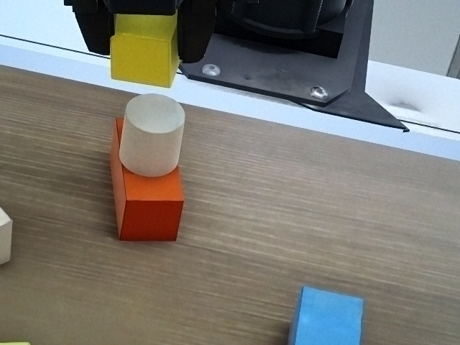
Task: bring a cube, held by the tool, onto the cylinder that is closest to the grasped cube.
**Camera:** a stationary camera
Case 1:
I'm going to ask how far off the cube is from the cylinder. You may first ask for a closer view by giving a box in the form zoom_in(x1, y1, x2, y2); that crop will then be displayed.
zoom_in(60, 0, 220, 160)
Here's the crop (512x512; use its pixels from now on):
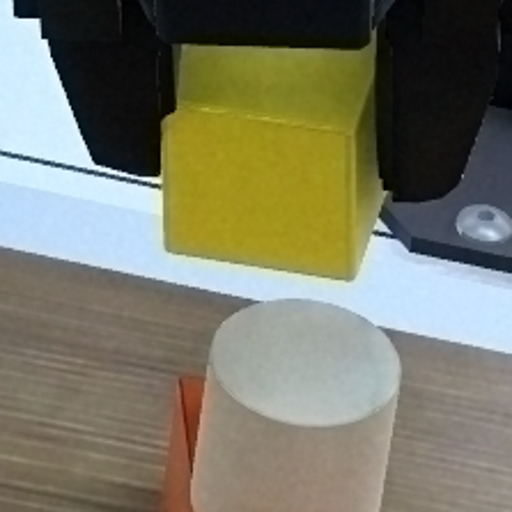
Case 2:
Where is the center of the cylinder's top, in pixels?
[306, 359]
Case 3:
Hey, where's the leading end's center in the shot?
[281, 207]
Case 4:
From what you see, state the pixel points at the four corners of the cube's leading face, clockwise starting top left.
[210, 132], [398, 161], [355, 285], [161, 254]
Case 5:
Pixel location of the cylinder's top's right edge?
[402, 374]
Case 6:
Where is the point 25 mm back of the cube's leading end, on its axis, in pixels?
[280, 76]
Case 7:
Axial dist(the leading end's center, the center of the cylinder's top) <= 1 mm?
no
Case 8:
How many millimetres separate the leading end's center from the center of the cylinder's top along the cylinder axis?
27 mm
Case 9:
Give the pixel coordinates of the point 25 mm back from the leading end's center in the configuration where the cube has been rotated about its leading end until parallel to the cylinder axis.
[301, 75]
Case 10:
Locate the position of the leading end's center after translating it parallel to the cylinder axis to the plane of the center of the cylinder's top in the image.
[261, 341]
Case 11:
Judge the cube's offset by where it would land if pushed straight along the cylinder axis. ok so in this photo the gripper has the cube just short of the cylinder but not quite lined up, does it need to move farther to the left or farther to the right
farther to the right
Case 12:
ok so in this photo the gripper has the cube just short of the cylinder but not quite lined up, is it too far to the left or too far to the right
too far to the left
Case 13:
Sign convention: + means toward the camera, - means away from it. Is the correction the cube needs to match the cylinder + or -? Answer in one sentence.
The correction is +.
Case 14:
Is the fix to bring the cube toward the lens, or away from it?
Toward the lens, 3 mm.
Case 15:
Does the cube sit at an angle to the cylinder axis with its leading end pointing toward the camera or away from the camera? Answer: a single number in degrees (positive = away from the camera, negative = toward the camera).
2
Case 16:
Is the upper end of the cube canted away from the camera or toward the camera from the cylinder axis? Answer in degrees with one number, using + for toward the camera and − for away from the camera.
2
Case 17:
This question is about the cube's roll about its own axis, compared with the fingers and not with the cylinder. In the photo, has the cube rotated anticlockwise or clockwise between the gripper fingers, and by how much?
It has rotated 11° clockwise between the fingers.
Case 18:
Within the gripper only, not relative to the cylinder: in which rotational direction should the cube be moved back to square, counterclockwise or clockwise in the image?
Counterclockwise
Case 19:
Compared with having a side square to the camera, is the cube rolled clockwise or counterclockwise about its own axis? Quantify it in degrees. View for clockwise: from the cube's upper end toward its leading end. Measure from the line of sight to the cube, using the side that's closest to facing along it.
clockwise, 14 degrees
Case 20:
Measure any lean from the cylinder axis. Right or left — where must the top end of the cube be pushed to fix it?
It must be pushed to the right.
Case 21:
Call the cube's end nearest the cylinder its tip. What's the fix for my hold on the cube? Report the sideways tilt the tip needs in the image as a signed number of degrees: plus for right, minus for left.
-7°
